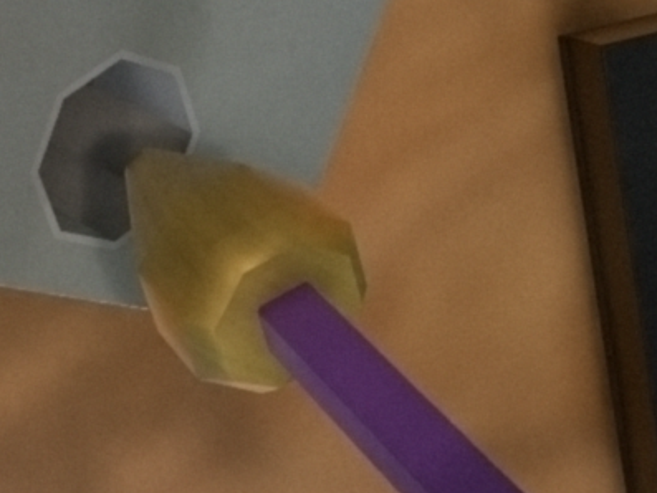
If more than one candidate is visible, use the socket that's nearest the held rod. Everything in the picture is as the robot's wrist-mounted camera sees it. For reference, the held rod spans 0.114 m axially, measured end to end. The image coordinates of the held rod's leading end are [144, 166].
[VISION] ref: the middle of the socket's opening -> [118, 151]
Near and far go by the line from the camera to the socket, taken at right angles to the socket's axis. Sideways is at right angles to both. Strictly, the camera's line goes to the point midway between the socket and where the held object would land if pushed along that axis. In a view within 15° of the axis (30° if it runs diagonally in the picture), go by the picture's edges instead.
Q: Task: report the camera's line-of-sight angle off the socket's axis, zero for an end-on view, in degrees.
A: 43
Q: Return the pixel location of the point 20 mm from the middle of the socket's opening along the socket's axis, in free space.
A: [302, 243]
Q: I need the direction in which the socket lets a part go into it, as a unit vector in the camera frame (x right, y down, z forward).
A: [-0.62, -0.29, 0.73]
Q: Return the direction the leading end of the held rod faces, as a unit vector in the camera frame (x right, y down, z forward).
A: [-0.41, -0.41, 0.81]
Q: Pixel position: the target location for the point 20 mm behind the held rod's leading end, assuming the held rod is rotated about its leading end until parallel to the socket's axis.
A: [335, 261]
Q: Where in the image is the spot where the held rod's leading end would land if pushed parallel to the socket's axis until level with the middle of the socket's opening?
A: [121, 155]
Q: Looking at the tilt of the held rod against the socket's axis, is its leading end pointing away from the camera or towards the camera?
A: away
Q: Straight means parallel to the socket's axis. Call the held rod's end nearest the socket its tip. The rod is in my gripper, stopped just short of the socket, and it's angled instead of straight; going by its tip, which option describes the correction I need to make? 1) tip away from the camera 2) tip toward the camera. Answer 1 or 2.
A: 2
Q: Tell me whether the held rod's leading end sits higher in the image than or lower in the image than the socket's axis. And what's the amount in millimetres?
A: 0.1 mm lower
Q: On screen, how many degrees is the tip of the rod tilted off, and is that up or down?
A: 12°, up
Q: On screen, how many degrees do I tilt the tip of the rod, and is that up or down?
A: 12°, down
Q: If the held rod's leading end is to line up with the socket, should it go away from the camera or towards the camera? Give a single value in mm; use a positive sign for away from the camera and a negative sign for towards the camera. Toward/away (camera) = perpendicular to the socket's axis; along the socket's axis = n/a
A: -0.5
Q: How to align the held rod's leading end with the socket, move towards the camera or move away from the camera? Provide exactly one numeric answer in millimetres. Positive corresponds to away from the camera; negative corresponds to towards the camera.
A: -0.5
